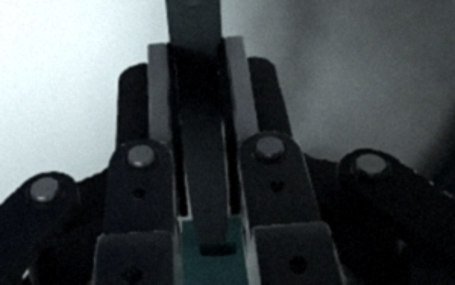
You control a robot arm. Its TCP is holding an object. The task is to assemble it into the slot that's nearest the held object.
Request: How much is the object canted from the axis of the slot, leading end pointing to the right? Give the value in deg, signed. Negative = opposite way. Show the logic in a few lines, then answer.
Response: Leading end at [211, 240]
50 mm back along its center line: [204, 135]
If it were straight, that would be at [205, 160]
The difference has a component of 0.1 px to the left
At about 3.75 px/mm, that's 0.1 / 3.75 = 0.0 mm
Its rear end leans asin(0.0 / 50) = 0° that way
Answer: 0

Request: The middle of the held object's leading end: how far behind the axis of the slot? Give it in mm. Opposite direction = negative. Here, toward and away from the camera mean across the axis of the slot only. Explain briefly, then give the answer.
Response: Leading end at [211, 240], slot at [217, 249]
Gap along the axis ≈ 5.4 mm
Pushed straight in, it lands at [211, 248]
Its miss has a component of 1.3 px away from the viewer
Scale that way ≈ 3.23 px/mm
Offset = 1.3 / 3.23 = 0.4 mm
Answer: +0.4

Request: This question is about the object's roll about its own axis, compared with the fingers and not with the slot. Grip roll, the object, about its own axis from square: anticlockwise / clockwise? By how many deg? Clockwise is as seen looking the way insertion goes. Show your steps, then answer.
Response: Across its leading end, its midline runs from [195, 240] to [226, 241]
Square in the fingers, that would run from [195, 242] to [226, 239]
So it's rolled about 7° clockwise
Answer: 7 degrees clockwise

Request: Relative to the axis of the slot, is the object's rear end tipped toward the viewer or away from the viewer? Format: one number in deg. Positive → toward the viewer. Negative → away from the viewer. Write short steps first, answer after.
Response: If it were straight, the object would be seen about 23° from end-on
It's seen about 31° from end-on
Its rear end leans 31 - 23 = 8° away from the viewer, so its leading end points toward the viewer
Answer: -8
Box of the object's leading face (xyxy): [195, 234, 226, 246]
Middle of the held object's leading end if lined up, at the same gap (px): [217, 241]
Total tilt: 9 degrees
